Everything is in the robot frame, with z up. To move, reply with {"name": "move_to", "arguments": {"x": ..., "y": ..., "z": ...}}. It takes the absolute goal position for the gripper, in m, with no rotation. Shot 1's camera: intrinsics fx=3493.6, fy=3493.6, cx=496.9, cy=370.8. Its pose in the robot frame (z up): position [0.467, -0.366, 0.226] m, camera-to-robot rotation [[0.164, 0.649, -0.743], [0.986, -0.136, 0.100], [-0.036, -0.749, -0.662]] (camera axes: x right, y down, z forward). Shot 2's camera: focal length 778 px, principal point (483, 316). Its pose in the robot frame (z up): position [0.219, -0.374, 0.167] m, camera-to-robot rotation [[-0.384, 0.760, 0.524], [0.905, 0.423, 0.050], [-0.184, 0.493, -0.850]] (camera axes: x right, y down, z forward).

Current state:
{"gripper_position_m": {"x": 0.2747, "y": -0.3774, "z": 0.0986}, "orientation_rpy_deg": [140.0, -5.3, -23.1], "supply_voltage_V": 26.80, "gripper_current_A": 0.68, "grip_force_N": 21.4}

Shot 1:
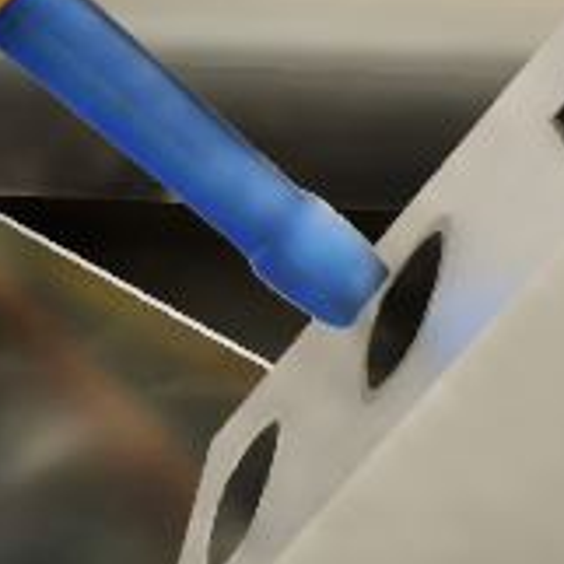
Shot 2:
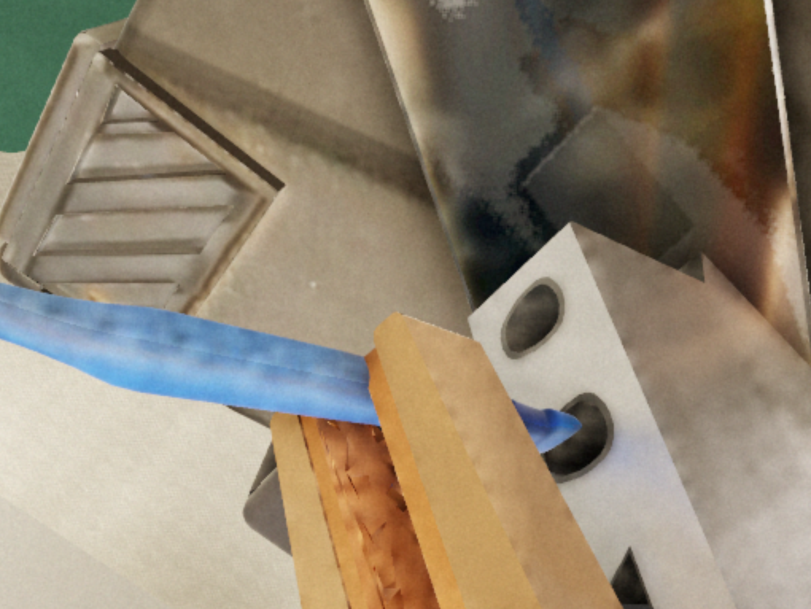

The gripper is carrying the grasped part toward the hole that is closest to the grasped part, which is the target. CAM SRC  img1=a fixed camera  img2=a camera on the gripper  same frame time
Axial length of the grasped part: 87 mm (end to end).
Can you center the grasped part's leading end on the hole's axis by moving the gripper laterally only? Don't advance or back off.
{"name": "move_to", "arguments": {"x": 0.2745, "y": -0.3771, "z": 0.0989}}
